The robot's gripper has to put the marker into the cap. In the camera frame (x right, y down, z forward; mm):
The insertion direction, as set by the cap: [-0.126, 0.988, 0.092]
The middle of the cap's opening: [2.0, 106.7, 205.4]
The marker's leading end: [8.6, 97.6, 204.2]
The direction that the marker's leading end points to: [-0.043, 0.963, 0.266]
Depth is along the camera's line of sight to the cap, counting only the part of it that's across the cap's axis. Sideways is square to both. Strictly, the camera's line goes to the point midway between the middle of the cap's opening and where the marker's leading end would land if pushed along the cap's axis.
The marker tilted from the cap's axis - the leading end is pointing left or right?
Right
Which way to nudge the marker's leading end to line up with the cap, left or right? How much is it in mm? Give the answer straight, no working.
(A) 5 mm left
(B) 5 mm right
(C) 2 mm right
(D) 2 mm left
A
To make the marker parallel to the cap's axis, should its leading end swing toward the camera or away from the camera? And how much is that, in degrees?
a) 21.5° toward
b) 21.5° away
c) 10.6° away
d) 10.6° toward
d
